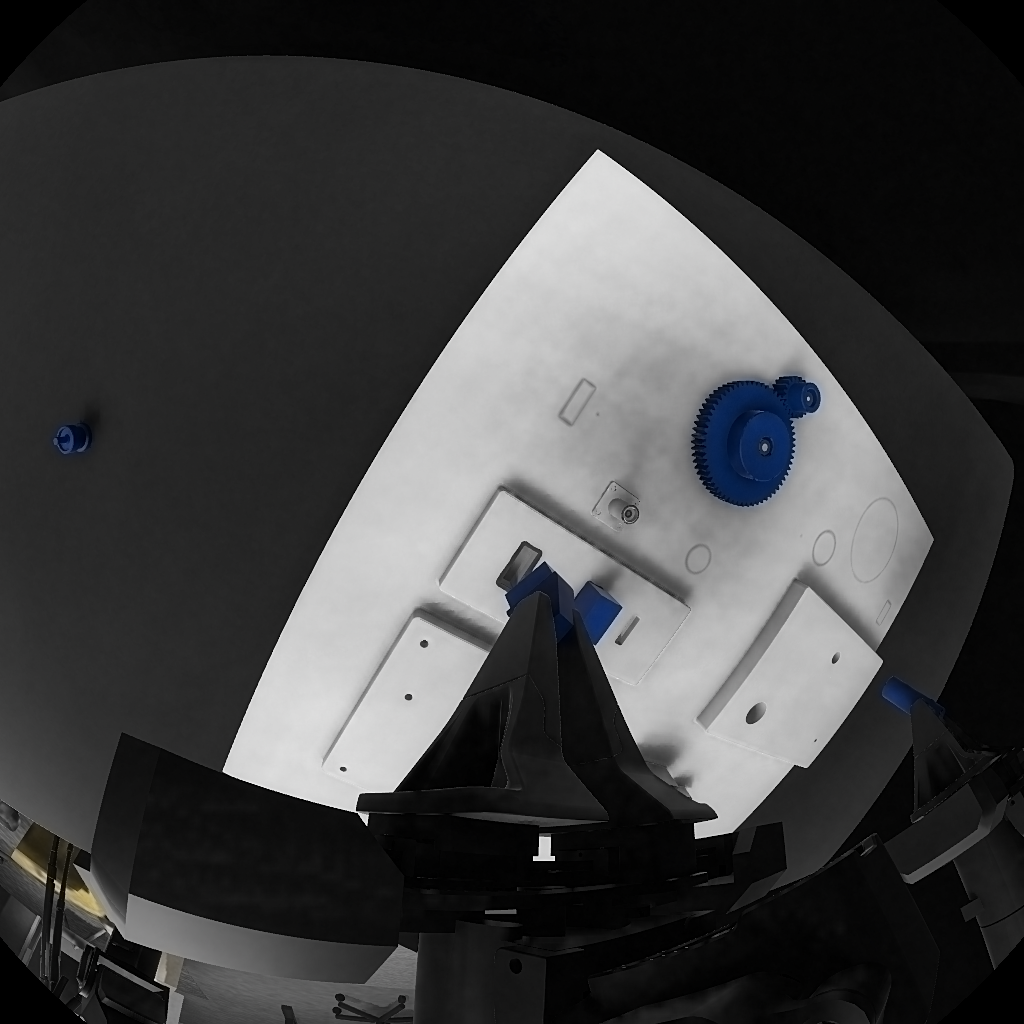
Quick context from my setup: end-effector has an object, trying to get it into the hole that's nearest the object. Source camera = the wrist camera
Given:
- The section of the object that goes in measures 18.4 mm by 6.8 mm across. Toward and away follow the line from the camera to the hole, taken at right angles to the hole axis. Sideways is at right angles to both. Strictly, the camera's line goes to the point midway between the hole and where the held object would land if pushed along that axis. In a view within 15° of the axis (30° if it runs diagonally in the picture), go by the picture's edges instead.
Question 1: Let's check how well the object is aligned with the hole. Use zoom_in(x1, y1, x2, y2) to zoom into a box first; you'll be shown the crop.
zoom_in(440, 480, 620, 660)
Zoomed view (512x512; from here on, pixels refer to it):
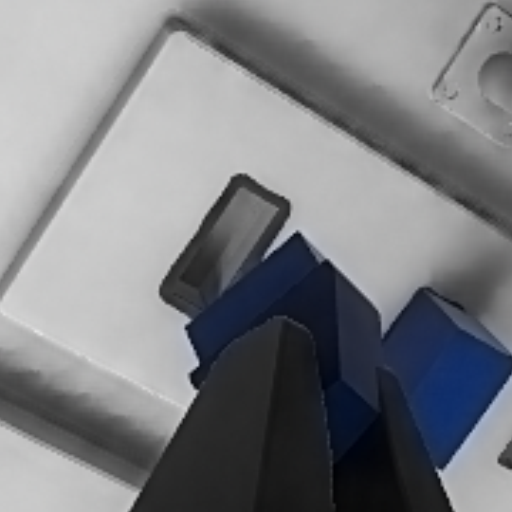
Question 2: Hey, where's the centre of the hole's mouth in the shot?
(225, 251)
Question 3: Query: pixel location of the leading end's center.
(256, 294)
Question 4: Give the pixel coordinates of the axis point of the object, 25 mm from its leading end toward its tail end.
(325, 420)
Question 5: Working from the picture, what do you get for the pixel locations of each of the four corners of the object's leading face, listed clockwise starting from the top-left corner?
(183, 327), (298, 230), (329, 261), (216, 356)
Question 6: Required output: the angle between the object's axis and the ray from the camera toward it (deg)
38°
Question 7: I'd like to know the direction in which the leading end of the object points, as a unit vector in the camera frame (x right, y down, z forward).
[-0.26, -0.41, 0.87]
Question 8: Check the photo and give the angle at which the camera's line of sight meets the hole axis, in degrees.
23°
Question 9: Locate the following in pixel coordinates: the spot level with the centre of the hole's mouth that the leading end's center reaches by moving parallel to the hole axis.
(204, 207)
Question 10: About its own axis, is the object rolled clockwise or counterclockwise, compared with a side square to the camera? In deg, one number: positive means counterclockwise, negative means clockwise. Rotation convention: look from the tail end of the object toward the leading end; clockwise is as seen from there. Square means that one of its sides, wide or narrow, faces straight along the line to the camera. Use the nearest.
15
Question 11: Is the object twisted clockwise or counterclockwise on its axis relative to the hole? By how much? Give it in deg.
Clockwise, 15°
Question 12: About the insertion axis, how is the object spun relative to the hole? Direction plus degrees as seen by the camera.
CW 15°
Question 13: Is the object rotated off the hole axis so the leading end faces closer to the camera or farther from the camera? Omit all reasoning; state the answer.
Closer
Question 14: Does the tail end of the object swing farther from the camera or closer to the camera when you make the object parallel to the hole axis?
Closer
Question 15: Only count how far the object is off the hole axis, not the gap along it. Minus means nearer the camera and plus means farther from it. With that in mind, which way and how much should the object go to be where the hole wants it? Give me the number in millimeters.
+7.7 mm
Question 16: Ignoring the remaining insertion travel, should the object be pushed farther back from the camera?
Yes.
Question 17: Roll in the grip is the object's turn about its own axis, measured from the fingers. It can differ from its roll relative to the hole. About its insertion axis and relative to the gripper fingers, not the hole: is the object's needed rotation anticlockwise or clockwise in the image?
anticlockwise
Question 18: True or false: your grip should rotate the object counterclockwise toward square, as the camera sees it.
True
